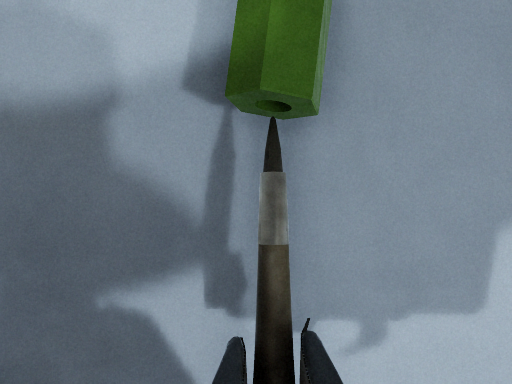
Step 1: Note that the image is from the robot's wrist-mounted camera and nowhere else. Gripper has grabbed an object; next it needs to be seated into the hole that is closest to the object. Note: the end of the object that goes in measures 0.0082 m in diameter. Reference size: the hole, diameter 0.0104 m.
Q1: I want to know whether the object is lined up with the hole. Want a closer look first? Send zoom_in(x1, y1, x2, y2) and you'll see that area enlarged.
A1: zoom_in(200, 90, 330, 220)
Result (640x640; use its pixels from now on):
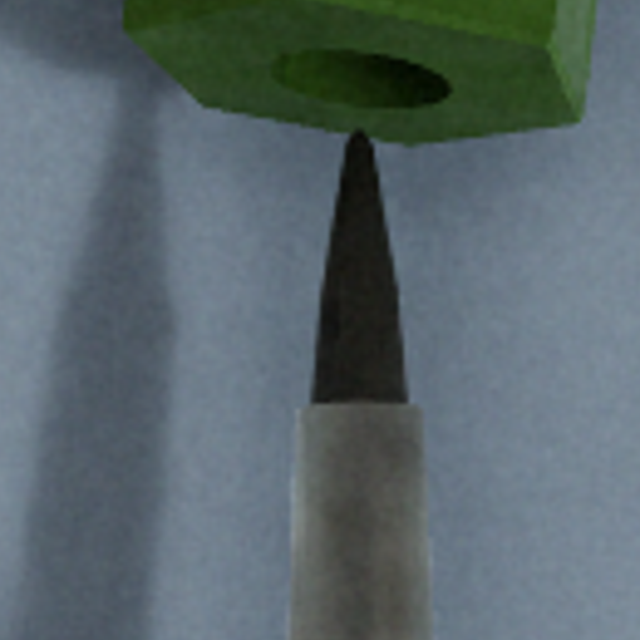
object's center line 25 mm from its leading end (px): [360, 551]

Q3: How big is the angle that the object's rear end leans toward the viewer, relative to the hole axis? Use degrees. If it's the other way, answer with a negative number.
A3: 1
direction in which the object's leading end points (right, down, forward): [0.00, -1.00, 0.08]
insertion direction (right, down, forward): [0.13, -0.99, 0.06]
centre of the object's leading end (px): [358, 125]

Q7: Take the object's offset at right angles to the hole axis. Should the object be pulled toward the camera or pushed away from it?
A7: pulled

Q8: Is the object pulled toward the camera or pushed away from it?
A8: pushed

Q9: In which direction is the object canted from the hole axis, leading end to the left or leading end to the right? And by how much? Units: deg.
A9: left, 7°
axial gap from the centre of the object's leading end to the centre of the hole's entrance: 0.0014 m
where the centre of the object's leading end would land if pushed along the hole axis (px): [361, 102]
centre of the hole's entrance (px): [358, 80]
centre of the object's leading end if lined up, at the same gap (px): [355, 104]
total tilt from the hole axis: 7°
